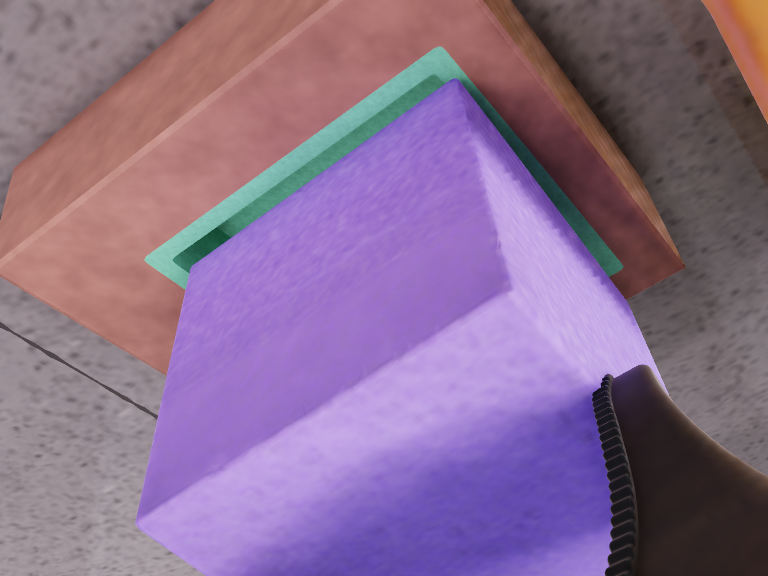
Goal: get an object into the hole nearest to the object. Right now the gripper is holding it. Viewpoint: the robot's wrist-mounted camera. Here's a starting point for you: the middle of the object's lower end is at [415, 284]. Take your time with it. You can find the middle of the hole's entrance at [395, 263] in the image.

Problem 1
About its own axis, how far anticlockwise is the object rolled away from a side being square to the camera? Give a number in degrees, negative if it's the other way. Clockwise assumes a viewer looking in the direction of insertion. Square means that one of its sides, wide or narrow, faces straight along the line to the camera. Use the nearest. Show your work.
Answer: Across its leading end, its midline runs from [294, 362] to [550, 198]
Square to the camera, that would run from [259, 305] to [573, 263]
So it's rolled about 30° anticlockwise
=> +30
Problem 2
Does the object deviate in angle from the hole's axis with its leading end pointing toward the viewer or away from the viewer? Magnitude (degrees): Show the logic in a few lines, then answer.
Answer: Leading end at [415, 284]
50 mm back along its center line: [442, 487]
If it were straight, that would be at [463, 522]
The difference has a component of 32.6 px toward the viewer
At about 3.54 px/mm, that's 32.6 / 3.54 = 9.2 mm
Its tail end leans asin(9.2 / 50) = 11° that way, so its leading end points away from the viewer
=> away, 11 deg
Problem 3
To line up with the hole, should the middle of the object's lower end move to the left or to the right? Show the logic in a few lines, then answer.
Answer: Leading end at [415, 284], hole at [395, 263]
Gap along the axis ≈ 6.9 mm
Pushed straight in, it lands at [410, 259]
Its miss has a component of 15.2 px to the right
Scale that way ≈ 5.2 px/mm
Offset = 15.2 / 5.2 = 2.9 mm
=> left
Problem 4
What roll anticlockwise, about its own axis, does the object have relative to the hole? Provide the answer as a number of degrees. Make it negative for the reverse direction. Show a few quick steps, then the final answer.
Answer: Across its leading end, its midline runs from [294, 362] to [550, 198]
Matched to the hole, that would run from [295, 363] to [549, 196]
So it's rolled about 1° clockwise
=> -1
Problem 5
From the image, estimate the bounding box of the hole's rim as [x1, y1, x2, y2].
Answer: [169, 72, 603, 400]
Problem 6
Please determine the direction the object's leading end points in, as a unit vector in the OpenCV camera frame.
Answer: [-0.05, -0.58, 0.81]
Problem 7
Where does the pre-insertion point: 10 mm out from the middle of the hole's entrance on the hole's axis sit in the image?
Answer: [402, 301]
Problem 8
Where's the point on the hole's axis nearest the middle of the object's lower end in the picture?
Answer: [400, 289]
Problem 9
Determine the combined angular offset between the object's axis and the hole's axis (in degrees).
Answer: 11 deg
